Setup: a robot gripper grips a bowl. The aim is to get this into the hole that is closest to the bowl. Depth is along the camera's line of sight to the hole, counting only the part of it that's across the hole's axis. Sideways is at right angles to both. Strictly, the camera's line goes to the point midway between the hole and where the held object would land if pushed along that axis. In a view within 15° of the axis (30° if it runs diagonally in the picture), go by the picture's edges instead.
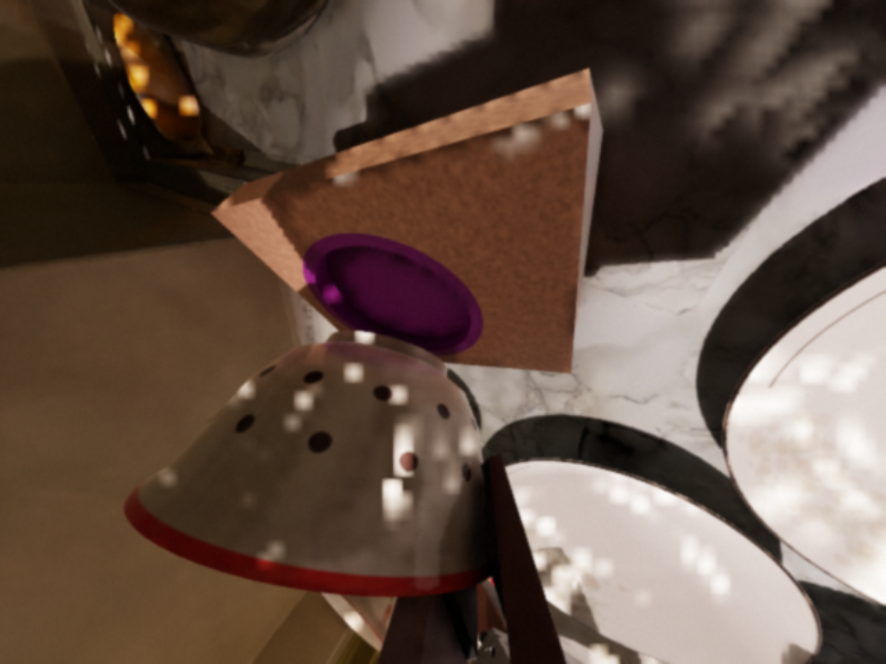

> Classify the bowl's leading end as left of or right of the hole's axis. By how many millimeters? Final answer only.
right, 6.8 mm
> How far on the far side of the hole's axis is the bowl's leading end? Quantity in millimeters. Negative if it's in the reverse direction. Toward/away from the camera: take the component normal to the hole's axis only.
4.2
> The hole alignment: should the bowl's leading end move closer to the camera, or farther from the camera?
closer
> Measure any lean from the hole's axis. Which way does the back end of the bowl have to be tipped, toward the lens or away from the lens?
Toward the lens
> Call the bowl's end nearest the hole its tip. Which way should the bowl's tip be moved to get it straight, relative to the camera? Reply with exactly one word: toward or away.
away
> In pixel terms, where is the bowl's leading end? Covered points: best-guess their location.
x=389, y=357
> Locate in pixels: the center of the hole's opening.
x=393, y=310
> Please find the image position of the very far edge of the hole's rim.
x=381, y=341
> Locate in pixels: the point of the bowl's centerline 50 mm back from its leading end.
x=351, y=478
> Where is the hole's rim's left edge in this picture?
x=315, y=276
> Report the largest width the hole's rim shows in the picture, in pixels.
167 px
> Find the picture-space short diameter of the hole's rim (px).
87 px
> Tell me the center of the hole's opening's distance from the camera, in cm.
13.1 cm
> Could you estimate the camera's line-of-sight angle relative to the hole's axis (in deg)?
59°
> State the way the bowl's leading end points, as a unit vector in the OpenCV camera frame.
[0.21, -0.89, 0.40]
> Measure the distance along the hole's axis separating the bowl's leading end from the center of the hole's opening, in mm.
21.2 mm
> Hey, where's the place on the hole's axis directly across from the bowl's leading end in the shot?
x=376, y=348
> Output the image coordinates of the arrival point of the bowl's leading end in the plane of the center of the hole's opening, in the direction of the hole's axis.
x=404, y=320
